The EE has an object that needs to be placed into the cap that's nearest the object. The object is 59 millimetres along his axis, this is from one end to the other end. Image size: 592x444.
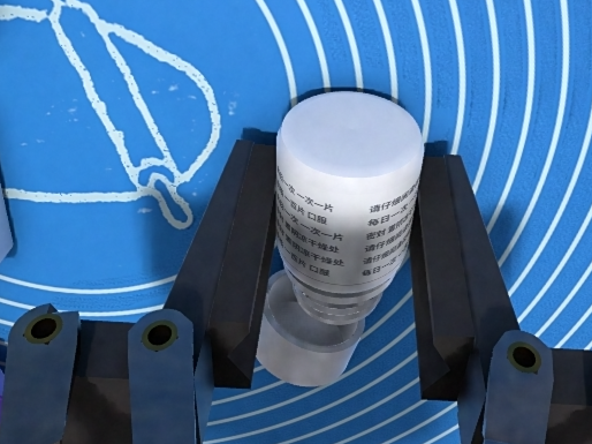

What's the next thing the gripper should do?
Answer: Swing the object's rear end 12° right and 13° away from the camera, pivoting on its leading end. Shift the object 4.2 mm left and 3.2 mm towards the camera. Then guide it straight in.

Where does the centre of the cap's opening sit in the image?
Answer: (314, 305)

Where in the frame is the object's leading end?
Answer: (337, 287)

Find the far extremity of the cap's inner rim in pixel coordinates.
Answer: (327, 276)

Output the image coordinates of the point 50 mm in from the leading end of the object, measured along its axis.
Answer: (349, 155)

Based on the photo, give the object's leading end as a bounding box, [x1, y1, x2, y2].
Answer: [294, 254, 380, 325]

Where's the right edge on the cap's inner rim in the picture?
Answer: (357, 326)

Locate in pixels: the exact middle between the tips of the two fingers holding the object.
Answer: (346, 181)

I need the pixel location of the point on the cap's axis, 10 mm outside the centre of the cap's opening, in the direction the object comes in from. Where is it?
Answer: (325, 280)

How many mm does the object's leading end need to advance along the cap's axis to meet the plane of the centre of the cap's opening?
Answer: 6.7 mm

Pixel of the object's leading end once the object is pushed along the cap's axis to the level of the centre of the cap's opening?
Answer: (330, 304)

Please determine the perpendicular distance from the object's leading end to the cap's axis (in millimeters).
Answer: 5.3 mm
